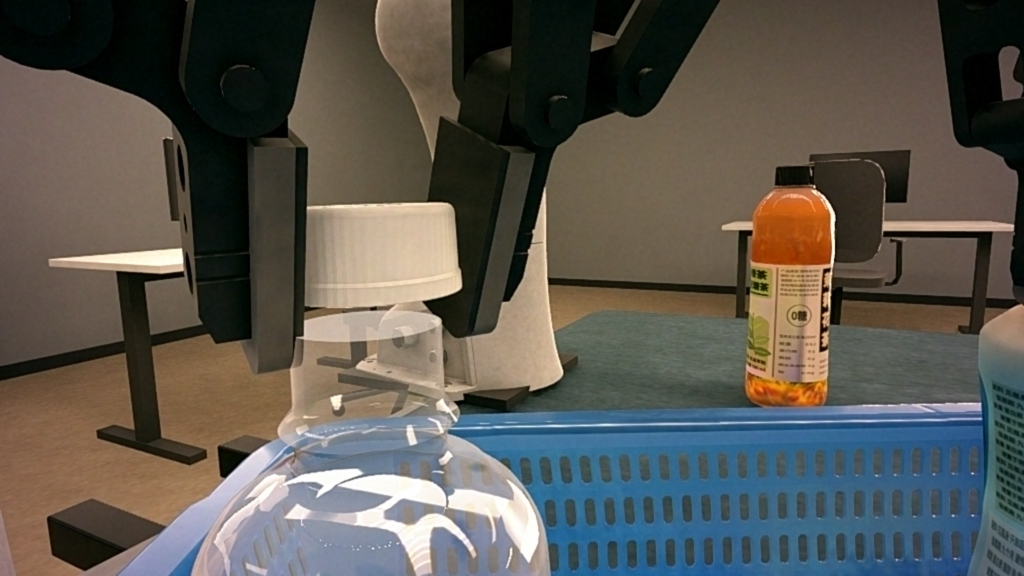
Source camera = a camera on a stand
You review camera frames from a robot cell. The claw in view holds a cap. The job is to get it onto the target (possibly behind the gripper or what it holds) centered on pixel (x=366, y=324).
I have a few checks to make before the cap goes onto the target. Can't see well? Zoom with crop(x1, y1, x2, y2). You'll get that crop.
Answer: crop(170, 60, 500, 390)
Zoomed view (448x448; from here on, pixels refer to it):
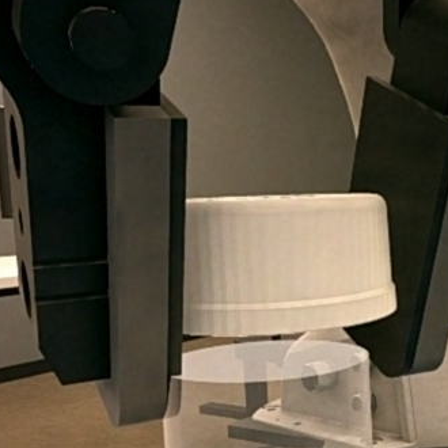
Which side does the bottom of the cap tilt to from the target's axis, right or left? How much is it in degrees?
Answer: Right, 1°
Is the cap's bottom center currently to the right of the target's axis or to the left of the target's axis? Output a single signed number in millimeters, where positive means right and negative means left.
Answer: 1.8
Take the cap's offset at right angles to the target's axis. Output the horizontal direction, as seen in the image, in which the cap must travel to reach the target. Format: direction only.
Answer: left
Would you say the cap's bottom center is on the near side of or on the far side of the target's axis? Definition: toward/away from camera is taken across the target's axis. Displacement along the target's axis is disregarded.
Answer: Far side
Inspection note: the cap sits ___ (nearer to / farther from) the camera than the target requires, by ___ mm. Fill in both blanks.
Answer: Farther from, 6.3 mm
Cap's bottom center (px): (278, 313)
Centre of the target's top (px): (266, 358)
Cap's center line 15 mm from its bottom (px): (271, 197)
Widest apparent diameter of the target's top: 208 px
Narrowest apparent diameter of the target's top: 40 px
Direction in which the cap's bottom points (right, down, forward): [0.03, 0.99, 0.16]
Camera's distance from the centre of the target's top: 10.1 cm
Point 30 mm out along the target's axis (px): (253, 108)
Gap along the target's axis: 4.6 mm
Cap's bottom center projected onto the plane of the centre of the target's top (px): (280, 348)
